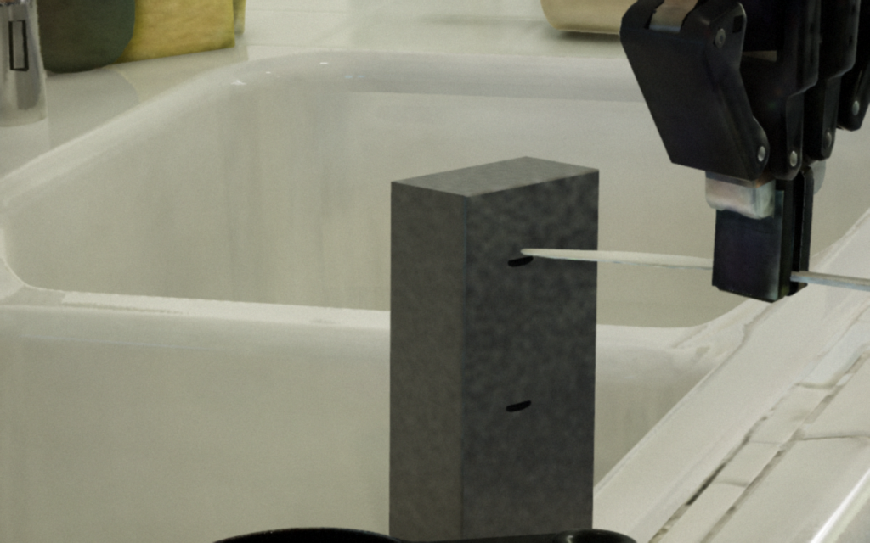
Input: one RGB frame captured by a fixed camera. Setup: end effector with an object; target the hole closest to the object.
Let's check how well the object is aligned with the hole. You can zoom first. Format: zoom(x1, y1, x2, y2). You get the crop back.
zoom(490, 150, 670, 330)
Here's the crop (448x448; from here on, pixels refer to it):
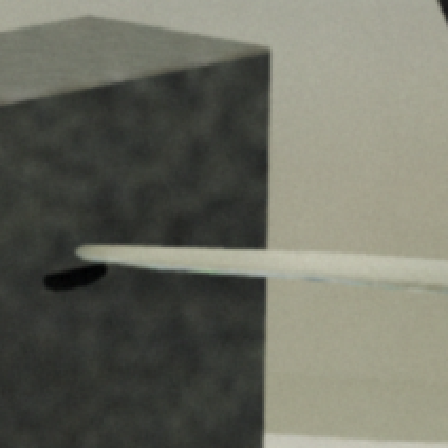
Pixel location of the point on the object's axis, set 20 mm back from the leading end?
(219, 267)
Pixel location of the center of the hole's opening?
(75, 278)
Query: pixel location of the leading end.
(76, 250)
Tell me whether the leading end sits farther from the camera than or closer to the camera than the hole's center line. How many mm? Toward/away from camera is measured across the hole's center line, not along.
4.1 mm closer
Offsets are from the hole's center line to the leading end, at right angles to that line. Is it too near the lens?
Yes
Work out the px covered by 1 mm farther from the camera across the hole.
5.4
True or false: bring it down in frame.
True
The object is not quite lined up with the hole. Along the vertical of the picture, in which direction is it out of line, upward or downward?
Upward
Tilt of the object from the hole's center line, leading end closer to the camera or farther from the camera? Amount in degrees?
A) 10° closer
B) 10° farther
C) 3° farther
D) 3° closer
A
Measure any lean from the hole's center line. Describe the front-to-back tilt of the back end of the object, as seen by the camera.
Leaning away from the camera
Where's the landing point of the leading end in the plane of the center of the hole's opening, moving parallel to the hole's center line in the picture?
(58, 246)
